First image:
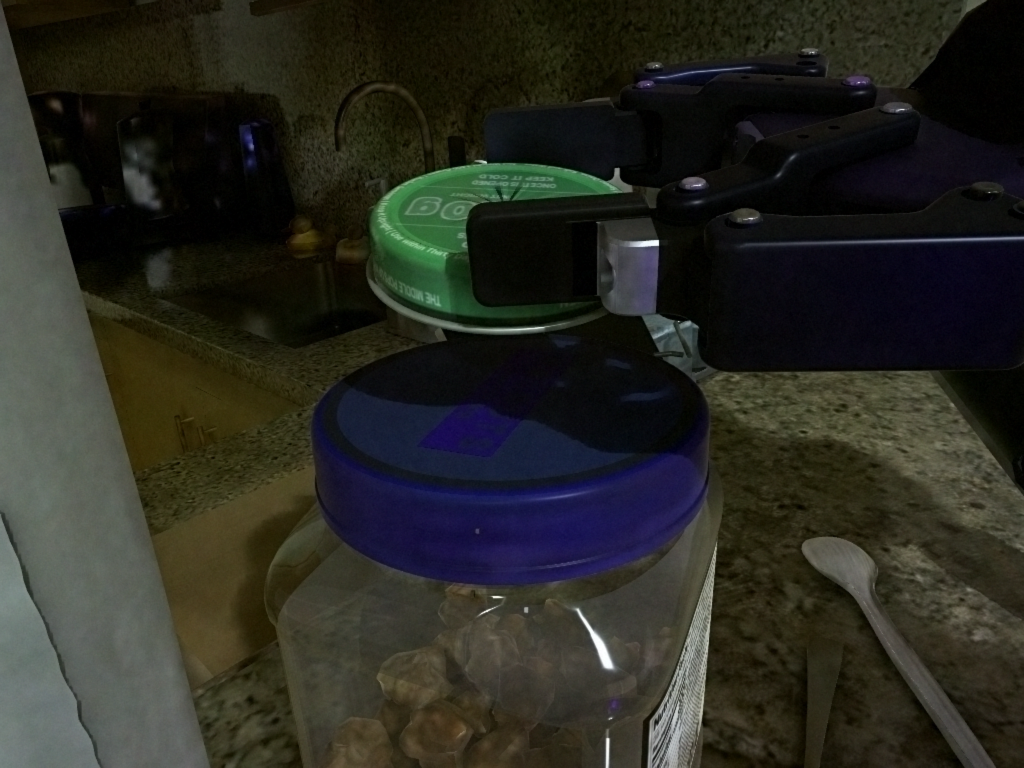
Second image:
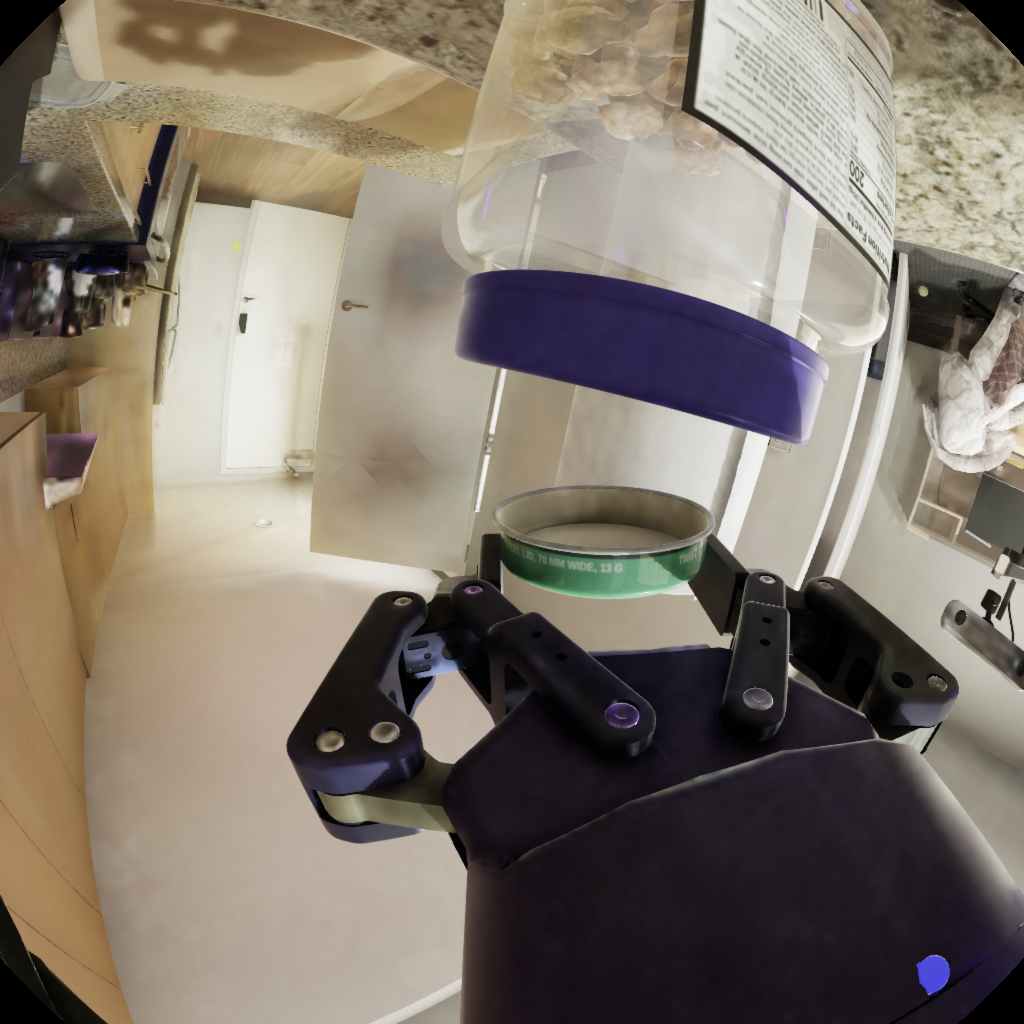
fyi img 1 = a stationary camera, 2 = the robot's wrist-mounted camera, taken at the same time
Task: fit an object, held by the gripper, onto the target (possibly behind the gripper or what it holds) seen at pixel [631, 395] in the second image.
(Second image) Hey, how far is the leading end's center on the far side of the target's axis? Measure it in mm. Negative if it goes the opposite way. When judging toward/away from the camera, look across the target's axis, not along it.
0
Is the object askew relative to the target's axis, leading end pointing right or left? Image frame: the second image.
left
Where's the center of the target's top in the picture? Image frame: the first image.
[509, 394]
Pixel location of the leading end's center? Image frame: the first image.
[505, 264]
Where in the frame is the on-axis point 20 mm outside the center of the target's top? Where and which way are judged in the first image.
[506, 329]
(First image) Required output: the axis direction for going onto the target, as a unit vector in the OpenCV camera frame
[0.04, 0.92, 0.39]
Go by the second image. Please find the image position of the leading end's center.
[603, 509]
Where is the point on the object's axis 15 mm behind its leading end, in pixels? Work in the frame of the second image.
[602, 551]
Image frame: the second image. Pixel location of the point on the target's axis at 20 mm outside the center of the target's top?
[616, 455]
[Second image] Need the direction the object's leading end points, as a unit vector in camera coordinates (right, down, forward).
[-0.02, -0.96, -0.28]
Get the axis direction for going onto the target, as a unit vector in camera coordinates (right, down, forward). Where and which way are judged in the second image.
[0.20, -0.93, -0.31]
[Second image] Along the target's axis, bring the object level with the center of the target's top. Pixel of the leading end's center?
[632, 395]
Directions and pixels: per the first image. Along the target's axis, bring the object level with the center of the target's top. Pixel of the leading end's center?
[510, 394]
